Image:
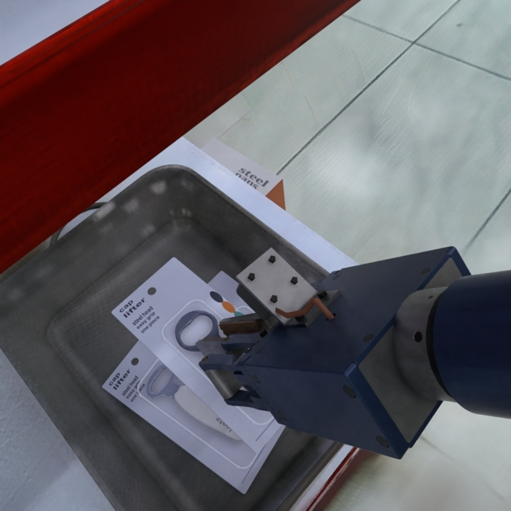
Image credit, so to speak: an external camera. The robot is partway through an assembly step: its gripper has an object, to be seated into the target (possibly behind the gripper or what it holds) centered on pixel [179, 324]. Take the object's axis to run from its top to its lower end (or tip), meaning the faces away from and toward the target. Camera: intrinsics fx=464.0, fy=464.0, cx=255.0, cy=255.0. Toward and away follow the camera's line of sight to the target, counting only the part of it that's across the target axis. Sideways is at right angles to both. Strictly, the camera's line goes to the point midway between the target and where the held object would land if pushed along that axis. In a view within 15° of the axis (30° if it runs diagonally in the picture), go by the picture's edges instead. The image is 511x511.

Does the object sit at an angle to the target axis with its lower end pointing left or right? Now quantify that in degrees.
left, 3°

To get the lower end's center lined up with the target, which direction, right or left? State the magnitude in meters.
left, 0.0130 m

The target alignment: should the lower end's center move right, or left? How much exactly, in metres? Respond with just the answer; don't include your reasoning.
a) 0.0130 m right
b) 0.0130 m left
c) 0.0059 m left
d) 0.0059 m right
b

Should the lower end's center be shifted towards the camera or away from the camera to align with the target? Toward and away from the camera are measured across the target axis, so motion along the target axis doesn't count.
away

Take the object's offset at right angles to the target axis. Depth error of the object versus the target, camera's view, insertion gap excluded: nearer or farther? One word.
nearer
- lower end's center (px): (210, 343)
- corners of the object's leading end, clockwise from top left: (110, 312), (174, 256), (321, 378), (257, 454)
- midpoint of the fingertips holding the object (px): (219, 342)
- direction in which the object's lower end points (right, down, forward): [0.05, 0.53, 0.85]
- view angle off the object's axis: 23°
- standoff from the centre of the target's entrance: 0.0130 m
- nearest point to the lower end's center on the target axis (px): (175, 318)
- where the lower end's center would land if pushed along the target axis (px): (213, 349)
